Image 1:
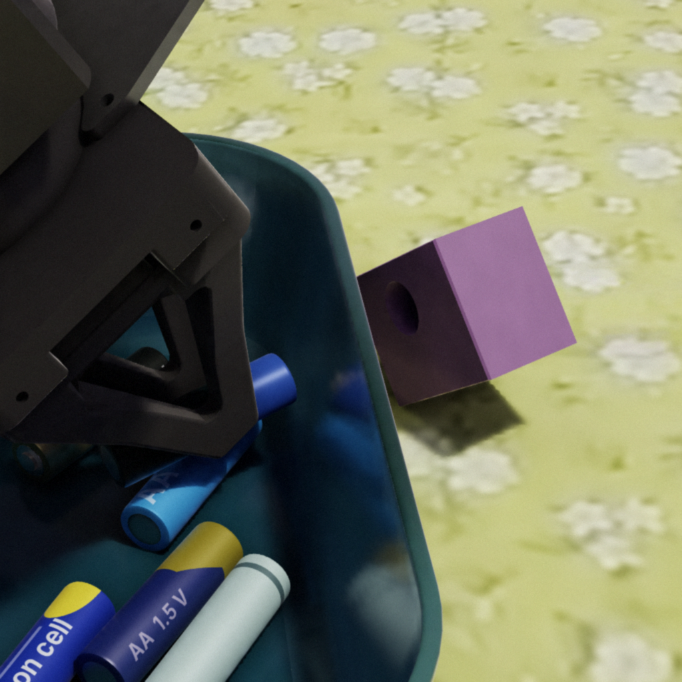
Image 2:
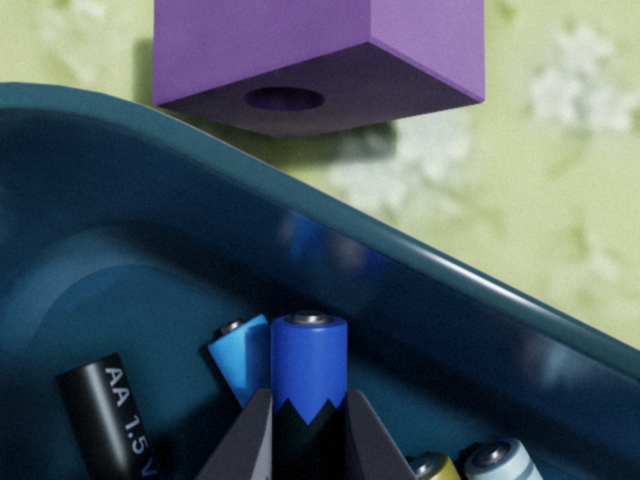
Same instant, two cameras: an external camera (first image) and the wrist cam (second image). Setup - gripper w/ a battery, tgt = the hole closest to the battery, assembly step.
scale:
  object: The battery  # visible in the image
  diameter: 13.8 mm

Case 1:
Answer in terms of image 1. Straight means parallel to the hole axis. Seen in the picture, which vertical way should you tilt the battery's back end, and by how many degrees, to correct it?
Up, 4°
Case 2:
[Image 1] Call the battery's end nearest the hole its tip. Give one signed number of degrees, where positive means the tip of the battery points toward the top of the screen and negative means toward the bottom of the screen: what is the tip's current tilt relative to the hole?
4
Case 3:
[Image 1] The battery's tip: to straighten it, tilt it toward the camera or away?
Away, by 4°.
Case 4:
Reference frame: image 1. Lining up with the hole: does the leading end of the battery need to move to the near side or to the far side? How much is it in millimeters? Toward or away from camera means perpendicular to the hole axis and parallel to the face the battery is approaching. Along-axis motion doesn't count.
far side, 1.9 mm
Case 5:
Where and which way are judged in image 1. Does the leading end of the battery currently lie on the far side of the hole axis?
no
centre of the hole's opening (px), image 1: (401, 308)
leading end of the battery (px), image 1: (287, 375)
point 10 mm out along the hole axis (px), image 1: (370, 320)
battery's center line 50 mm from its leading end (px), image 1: (111, 462)
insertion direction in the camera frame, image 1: [0.83, -0.33, 0.46]
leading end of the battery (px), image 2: (309, 312)
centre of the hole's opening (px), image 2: (284, 100)
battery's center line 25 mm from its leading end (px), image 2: (308, 446)
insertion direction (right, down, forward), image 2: [0.00, -1.00, 0.05]
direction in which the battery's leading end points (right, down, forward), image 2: [0.01, -1.00, -0.05]
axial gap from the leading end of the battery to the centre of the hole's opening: 38.4 mm
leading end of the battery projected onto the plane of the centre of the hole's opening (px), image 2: (309, 104)
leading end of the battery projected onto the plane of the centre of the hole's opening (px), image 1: (412, 325)
